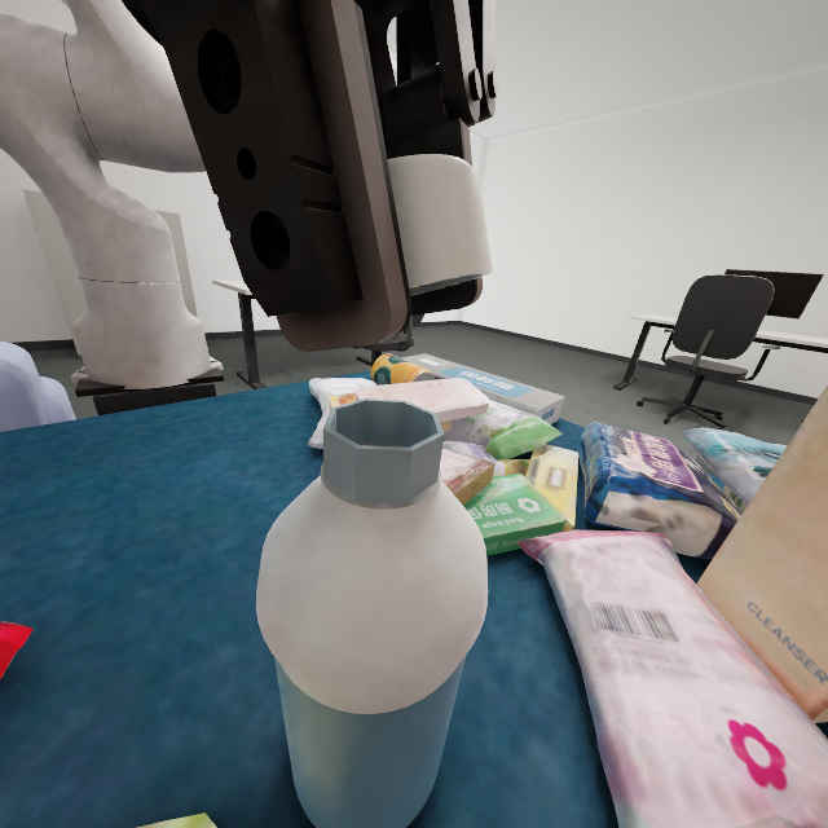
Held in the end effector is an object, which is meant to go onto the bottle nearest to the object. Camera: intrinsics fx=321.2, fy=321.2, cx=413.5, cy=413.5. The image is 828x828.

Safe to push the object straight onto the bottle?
Not yet. Swing the object's back end 18 degrees to the right and 7 degrees toward the viewer, pivoting on its bottom. Shift the object 2.7 mm to the left. Then slide it straight on.
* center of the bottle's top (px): (385, 420)
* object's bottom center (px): (406, 294)
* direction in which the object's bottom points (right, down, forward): [0.22, 0.93, 0.30]
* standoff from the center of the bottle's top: 30.2 mm
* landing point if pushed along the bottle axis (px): (395, 423)
